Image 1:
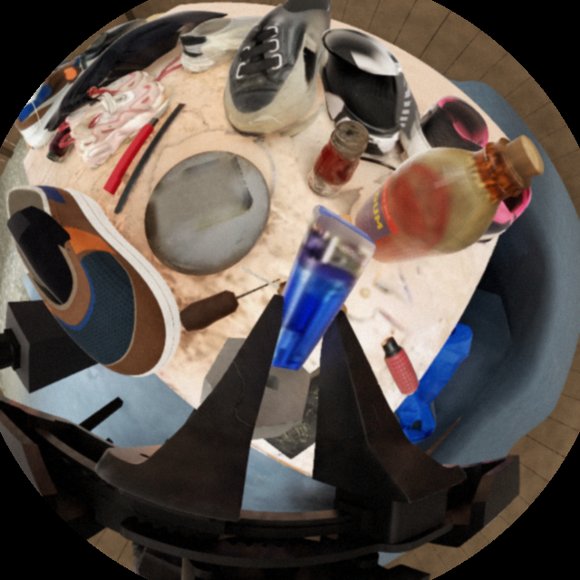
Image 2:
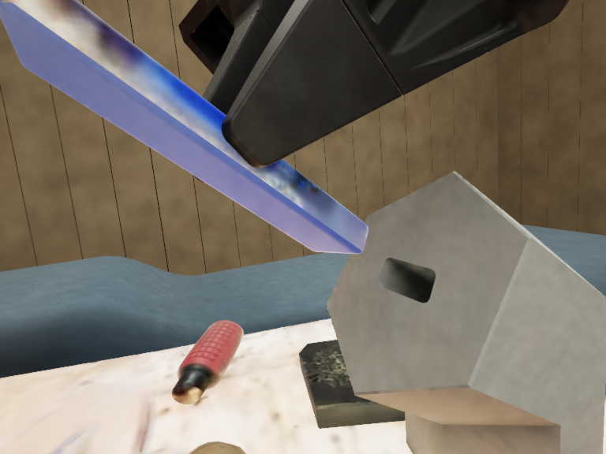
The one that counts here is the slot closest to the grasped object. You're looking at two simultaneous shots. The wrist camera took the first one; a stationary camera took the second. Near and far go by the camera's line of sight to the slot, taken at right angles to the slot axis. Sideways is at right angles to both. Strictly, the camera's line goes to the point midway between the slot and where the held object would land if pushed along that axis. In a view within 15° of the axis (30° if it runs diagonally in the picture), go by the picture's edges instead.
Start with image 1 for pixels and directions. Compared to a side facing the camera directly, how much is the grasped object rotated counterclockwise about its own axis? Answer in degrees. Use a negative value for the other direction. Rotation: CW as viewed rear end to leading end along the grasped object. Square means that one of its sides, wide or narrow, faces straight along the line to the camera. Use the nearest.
+18

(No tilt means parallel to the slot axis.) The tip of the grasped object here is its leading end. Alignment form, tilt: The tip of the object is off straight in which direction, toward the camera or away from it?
The tip is off straight by 5° away from the camera.

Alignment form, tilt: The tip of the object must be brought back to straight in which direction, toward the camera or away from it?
The tip must be brought back 5° toward the camera.

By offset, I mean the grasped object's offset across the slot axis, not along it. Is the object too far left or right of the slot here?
right

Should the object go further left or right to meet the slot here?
left

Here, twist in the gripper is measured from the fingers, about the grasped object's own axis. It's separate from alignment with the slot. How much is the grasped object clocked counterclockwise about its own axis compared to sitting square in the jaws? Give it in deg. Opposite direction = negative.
-1

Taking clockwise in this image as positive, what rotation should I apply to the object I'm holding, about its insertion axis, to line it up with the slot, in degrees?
+11°
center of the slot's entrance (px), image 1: (262, 377)
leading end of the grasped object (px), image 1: (280, 362)
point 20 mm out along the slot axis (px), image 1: (273, 361)
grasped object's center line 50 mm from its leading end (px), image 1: (314, 294)
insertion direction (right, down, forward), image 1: [-0.38, 0.74, 0.56]
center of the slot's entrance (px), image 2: (404, 278)
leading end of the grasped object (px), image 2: (342, 240)
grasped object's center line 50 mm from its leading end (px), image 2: (180, 128)
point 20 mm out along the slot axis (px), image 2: (354, 250)
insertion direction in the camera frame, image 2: [0.78, 0.43, 0.45]
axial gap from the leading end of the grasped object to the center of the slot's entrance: 22.9 mm
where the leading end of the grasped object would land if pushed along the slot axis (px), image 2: (399, 273)
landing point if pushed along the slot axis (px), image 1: (266, 381)

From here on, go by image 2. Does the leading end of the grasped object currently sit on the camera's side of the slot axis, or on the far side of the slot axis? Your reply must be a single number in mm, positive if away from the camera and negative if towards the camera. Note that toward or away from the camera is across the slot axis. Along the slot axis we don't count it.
+3.2

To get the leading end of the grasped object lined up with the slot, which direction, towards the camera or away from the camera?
towards

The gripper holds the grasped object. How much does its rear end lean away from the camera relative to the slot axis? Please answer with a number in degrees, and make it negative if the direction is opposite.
-5
